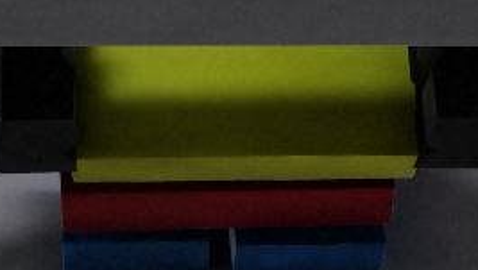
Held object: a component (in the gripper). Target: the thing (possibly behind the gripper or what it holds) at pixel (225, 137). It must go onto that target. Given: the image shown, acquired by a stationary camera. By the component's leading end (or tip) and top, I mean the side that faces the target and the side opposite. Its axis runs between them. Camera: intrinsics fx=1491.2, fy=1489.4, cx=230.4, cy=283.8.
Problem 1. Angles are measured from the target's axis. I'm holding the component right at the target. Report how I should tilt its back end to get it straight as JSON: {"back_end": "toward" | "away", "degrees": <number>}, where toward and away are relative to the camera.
{"back_end": "away", "degrees": 19}
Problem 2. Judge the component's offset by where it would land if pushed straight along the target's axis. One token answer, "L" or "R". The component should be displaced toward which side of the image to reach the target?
L
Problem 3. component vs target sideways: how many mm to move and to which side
2 mm, left
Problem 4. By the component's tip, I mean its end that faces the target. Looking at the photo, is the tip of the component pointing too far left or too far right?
It's pointing too far left.
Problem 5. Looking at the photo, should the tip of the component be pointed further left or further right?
It should be pointed further right.
